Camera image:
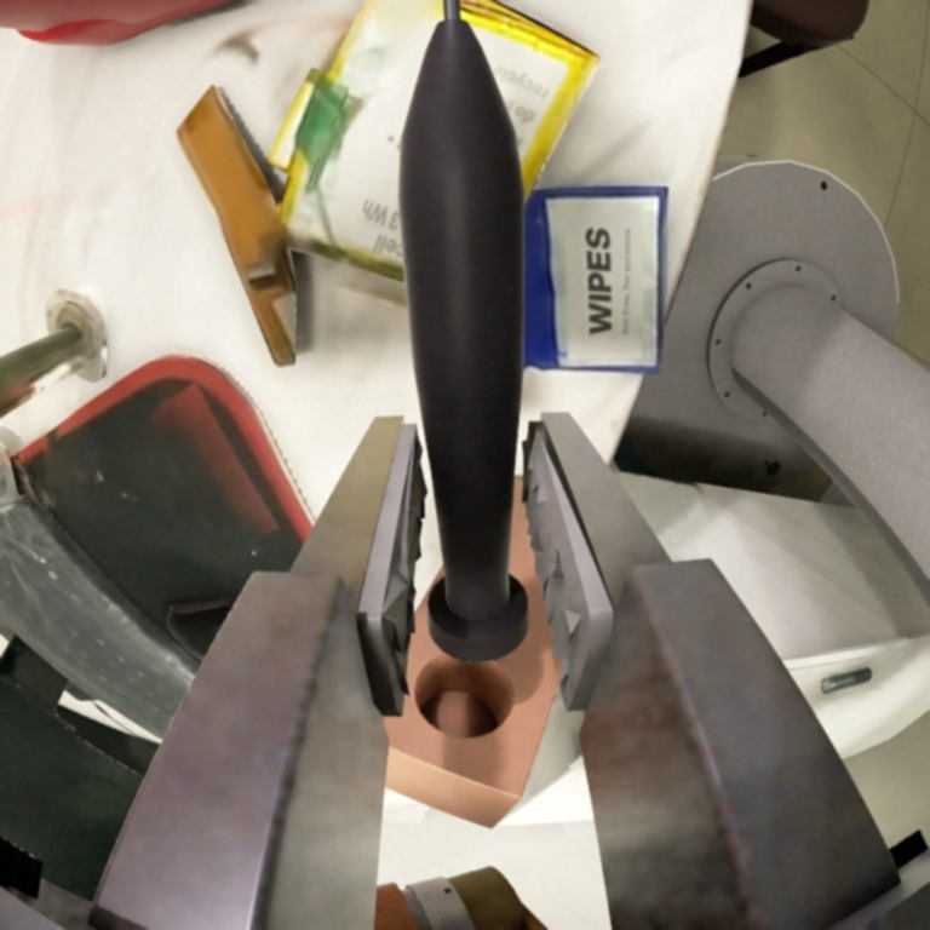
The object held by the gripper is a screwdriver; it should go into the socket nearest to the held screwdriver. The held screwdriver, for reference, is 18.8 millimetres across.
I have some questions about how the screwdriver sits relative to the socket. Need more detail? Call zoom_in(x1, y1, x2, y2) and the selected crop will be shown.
zoom_in(220, 280, 800, 860)
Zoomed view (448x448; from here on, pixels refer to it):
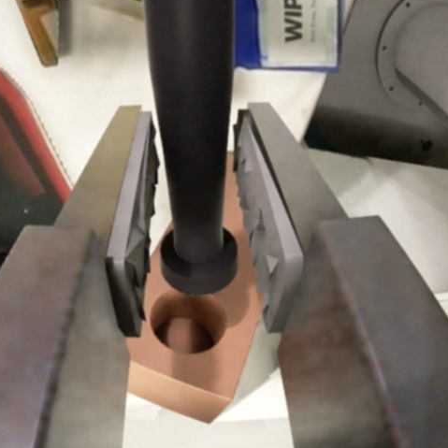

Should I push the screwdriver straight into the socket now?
Not yet. Swing the screwdriver's back end 9° right and 2° towards the camera, pivoting on its leading end. Then push it straight in.

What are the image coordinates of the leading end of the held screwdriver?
(199,269)

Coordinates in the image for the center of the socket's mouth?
(188,318)

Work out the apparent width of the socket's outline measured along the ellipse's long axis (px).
78 px

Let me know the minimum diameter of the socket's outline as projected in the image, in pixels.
67 px

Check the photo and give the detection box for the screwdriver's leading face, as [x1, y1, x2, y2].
[163, 243, 235, 299]

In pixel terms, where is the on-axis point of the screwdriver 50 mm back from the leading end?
(191,76)

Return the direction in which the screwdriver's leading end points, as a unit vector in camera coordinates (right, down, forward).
[0.04, 0.85, 0.53]

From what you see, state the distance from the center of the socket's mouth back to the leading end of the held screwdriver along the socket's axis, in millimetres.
27.8 mm

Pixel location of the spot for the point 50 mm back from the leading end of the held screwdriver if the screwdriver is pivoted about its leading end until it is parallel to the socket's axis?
(237,86)

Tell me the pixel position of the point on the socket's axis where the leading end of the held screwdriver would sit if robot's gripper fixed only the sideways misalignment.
(200,270)

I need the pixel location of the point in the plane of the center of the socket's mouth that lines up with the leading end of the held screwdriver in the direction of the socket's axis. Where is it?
(188,318)
